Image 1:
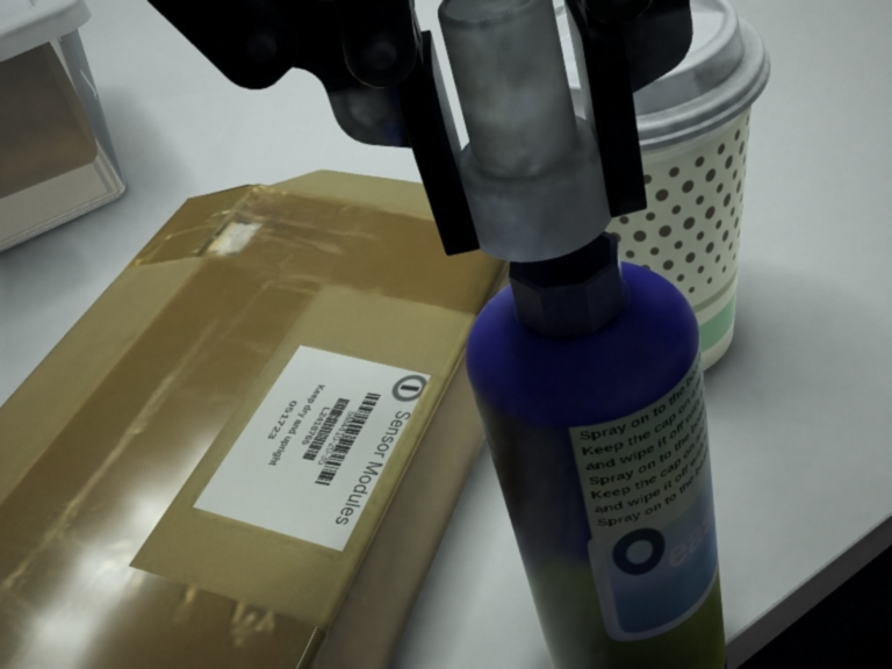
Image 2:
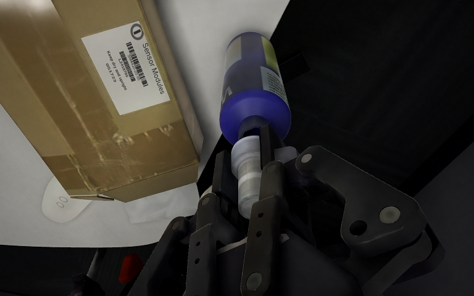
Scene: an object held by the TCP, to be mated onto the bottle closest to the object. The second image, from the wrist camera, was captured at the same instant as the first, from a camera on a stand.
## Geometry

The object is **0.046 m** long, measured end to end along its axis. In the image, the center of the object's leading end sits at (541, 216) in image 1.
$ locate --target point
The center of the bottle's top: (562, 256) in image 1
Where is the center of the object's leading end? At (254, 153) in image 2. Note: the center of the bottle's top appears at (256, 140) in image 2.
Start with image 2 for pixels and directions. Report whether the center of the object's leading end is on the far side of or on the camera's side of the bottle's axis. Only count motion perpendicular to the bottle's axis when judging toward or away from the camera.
Far side
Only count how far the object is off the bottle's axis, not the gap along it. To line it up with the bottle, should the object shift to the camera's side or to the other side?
the camera's side
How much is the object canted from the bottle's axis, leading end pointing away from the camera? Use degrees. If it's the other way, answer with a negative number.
-1
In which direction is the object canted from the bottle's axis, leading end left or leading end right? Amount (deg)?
0 deg
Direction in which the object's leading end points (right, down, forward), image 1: [0.24, 0.73, 0.64]
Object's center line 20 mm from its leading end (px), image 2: (255, 175)
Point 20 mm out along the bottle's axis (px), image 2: (257, 159)
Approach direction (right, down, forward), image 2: [0.01, -0.59, 0.80]
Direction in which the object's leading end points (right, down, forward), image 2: [0.01, -0.61, 0.79]
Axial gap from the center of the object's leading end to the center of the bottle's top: 11.2 mm
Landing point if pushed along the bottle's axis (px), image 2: (253, 143)
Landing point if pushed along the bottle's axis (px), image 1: (551, 261)
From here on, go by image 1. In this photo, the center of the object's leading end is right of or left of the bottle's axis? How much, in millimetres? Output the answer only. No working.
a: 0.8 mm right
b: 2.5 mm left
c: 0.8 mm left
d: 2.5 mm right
b
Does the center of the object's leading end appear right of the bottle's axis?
No
